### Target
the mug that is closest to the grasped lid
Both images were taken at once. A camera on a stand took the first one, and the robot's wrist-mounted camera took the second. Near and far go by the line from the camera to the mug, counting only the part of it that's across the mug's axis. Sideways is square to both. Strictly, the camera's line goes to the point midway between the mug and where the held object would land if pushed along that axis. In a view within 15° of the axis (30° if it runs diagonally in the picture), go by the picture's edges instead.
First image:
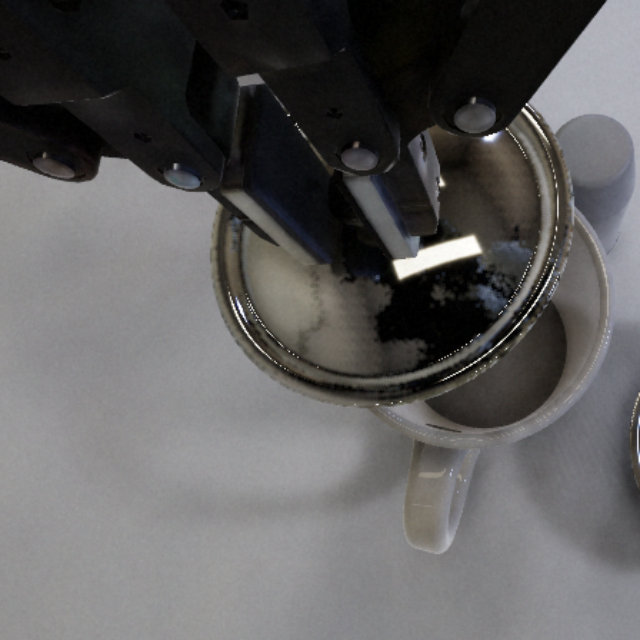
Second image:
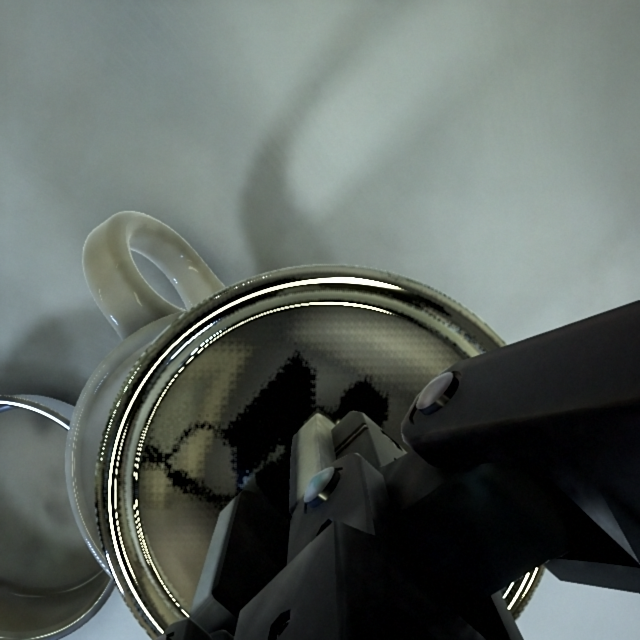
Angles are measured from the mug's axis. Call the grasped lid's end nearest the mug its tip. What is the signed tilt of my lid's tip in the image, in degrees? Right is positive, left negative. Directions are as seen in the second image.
-6°
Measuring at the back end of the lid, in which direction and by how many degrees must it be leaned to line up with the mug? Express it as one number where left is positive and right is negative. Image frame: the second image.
+6°
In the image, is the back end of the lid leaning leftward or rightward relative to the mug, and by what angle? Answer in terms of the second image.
Rightward, 6°
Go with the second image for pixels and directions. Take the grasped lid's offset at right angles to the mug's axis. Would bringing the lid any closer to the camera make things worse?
Yes
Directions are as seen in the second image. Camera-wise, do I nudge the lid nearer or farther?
farther
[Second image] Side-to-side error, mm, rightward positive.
23 mm
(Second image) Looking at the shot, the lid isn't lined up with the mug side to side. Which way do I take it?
Left
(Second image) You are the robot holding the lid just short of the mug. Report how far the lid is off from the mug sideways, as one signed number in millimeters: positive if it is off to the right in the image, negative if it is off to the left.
+23 mm
